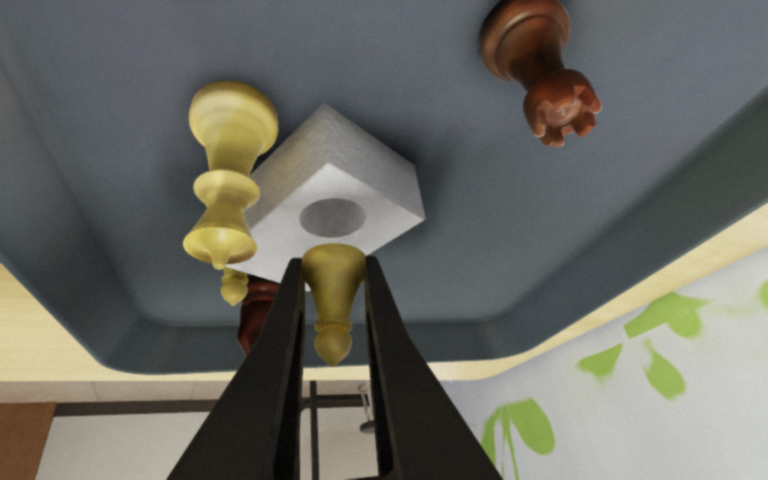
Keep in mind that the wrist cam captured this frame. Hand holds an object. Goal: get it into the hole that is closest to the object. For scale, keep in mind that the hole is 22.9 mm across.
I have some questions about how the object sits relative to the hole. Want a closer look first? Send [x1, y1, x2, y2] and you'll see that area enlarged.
[180, 180, 480, 480]
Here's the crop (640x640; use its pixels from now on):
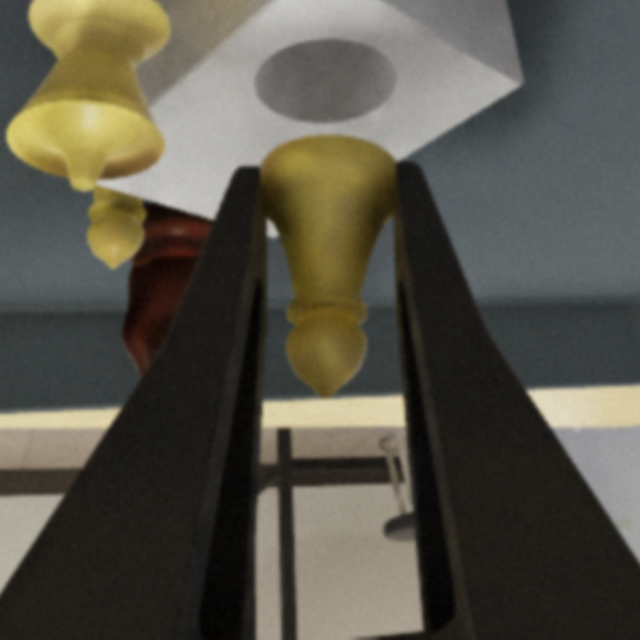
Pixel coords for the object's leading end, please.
(330, 171)
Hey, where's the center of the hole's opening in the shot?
(326, 83)
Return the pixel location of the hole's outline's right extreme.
(396, 79)
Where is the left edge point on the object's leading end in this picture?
(258, 172)
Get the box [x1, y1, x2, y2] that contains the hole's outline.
[254, 39, 396, 123]
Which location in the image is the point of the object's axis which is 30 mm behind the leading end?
(326, 365)
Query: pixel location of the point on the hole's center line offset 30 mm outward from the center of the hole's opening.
(337, 251)
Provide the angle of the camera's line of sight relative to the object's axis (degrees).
59°
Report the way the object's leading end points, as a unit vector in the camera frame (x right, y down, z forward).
[-0.05, -0.83, 0.56]
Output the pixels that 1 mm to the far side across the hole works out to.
3.7
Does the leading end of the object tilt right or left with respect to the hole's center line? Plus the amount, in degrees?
right, 4°
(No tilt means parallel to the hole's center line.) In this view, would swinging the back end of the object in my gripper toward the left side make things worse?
Yes
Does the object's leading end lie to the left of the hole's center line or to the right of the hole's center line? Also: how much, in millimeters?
0 mm
